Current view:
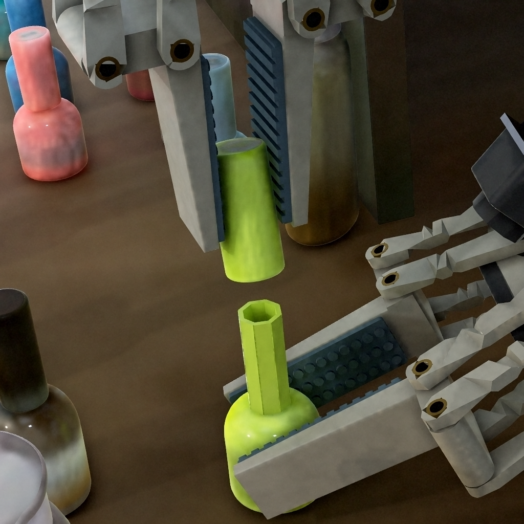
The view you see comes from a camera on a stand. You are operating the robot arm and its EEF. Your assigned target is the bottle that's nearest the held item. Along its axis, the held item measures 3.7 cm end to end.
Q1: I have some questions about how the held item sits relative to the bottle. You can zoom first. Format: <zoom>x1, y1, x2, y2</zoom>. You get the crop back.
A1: <zoom>170, 130, 430, 390</zoom>
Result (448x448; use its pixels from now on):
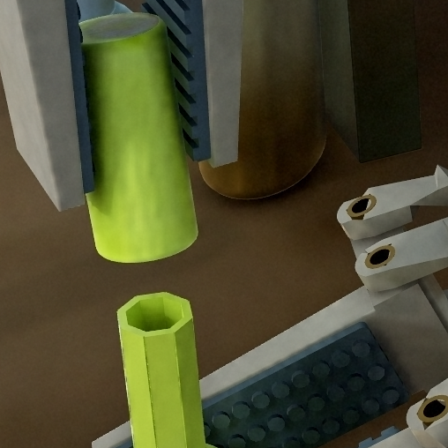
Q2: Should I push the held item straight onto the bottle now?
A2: No. Tilt the held item's top 3° right and 12° toward the camera, pivoting on its lower end. Then slide it straight on.
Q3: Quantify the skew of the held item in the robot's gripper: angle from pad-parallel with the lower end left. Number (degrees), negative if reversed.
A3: 0
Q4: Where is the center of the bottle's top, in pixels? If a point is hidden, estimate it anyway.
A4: (154, 314)
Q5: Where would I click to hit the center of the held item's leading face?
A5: (147, 244)
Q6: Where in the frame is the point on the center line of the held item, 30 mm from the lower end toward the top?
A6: (117, 68)
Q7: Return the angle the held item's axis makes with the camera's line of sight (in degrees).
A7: 69°
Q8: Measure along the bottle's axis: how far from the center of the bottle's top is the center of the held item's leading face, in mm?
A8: 14 mm
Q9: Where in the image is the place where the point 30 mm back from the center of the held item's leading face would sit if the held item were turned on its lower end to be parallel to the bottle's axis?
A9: (129, 82)
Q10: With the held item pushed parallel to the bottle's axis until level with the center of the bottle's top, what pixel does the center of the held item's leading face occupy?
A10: (155, 311)
